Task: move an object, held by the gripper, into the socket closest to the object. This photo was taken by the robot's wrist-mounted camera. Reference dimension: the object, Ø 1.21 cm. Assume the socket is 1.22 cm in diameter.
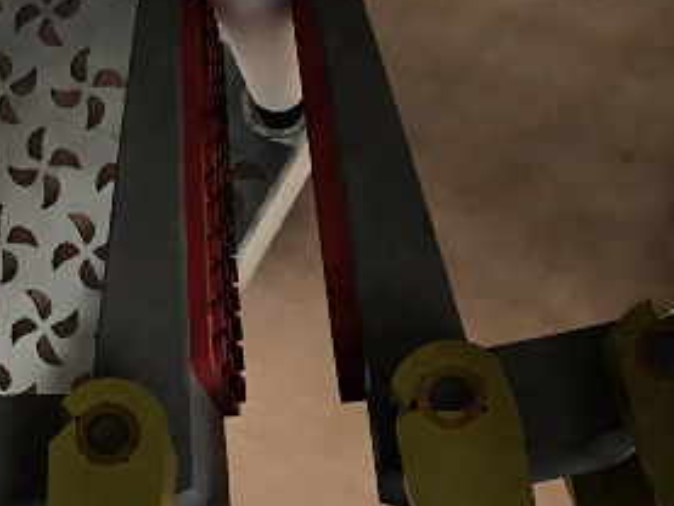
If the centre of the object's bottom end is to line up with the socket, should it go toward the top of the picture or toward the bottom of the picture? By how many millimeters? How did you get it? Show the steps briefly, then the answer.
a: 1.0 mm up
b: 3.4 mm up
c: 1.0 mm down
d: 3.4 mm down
Leading end at (277, 83), socket at (276, 101)
Gap along the axis ≈ 3.2 mm
Pushed straight in, it lands at (280, 85)
Its miss has a component of 15.4 px toward the top of the picture
Scale that way ≈ 4.57 px/mm
Offset = 15.4 / 4.57 = 3.4 mm
=> d

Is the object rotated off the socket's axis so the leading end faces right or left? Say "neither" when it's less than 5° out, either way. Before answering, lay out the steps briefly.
Leading end at (277, 83)
50 mm back along its center line: (259, 17)
If it were straight, that would be at (210, 40)
The difference has a component of 47.7 px right
At about 6.1 px/mm, that's 47.7 / 6.1 = 7.8 mm
Its back end leans asin(7.8 / 50) = 9° that way, so its leading end points left
=> Left

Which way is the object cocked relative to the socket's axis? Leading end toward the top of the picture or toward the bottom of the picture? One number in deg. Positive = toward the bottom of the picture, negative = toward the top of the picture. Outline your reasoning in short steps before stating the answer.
Leading end at (277, 83)
50 mm back along its center line: (259, 17)
If it were straight, that would be at (210, 40)
The difference has a component of 21.8 px toward the top of the picture
At about 6.16 px/mm, that's 21.8 / 6.16 = 3.5 mm
Its back end leans asin(3.5 / 50) = 4° that way, so its leading end points toward the bottom of the picture
=> +4
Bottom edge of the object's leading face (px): (277, 111)
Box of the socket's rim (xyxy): [248, 73, 304, 130]
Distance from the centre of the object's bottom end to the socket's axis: 3.5 mm
